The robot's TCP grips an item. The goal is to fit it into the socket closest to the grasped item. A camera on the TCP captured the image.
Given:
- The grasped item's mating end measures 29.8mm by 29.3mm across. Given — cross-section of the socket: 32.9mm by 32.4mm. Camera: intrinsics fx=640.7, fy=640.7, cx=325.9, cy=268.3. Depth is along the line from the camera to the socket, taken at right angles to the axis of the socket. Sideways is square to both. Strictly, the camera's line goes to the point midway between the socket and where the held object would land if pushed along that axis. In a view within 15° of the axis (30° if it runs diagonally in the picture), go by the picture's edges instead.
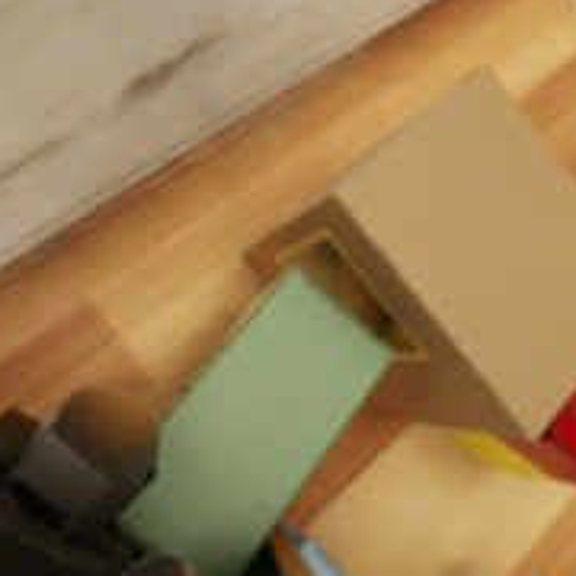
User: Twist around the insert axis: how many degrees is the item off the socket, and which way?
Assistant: 6°, counterclockwise

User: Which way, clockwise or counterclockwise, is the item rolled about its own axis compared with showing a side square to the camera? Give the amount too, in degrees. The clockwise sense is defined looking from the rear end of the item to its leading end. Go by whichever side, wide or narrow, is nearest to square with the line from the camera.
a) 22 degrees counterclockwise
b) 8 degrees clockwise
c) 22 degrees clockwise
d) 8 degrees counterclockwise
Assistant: b

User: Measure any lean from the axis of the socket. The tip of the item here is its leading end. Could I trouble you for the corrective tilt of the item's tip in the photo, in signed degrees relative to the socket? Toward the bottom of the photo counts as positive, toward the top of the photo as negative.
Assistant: +7°

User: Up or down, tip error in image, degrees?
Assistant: Up 7°
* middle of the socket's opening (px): [345, 302]
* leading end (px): [327, 317]
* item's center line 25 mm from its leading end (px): [259, 402]
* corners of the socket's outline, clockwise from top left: [281, 260], [327, 237], [421, 352], [359, 355]
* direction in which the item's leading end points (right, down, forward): [0.59, -0.71, 0.38]
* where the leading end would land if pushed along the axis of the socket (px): [347, 298]
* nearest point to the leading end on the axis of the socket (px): [326, 321]
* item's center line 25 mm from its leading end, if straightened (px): [249, 392]
